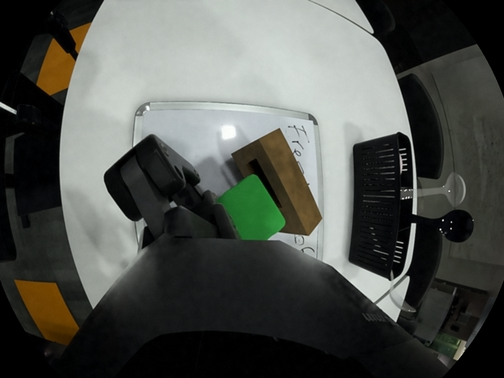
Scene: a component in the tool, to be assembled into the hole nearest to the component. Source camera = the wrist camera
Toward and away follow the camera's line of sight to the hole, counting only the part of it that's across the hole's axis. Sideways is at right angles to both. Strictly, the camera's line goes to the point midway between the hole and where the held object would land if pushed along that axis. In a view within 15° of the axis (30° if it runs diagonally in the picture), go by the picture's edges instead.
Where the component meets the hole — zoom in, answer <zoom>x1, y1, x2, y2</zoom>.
<zoom>210, 110, 330, 230</zoom>
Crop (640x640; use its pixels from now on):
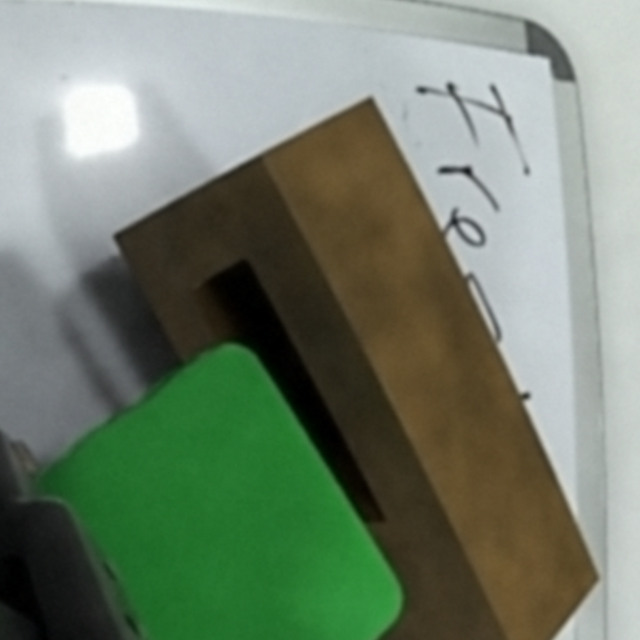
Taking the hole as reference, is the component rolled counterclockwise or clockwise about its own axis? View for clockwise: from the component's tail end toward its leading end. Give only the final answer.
Counterclockwise
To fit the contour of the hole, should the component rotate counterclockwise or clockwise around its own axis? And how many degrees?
4° clockwise
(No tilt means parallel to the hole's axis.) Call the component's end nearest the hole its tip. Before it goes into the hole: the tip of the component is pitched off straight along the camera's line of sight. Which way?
Toward the lens
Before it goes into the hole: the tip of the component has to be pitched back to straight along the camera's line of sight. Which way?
Away from the lens
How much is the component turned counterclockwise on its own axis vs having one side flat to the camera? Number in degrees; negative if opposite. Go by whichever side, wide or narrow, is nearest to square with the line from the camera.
-15
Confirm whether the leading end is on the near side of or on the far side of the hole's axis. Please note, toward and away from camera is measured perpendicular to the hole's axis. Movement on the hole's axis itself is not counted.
Near side
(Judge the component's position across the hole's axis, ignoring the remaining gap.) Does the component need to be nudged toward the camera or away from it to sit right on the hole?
Away from it
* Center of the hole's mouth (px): (285, 401)
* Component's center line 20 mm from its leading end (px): (218, 539)
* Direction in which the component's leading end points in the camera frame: [0.79, -0.56, 0.24]
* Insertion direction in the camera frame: [0.69, -0.52, 0.51]
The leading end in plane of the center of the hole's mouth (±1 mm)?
No
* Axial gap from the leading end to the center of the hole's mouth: 15.8 mm
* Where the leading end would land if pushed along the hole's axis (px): (367, 422)
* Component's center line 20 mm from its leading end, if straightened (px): (231, 538)
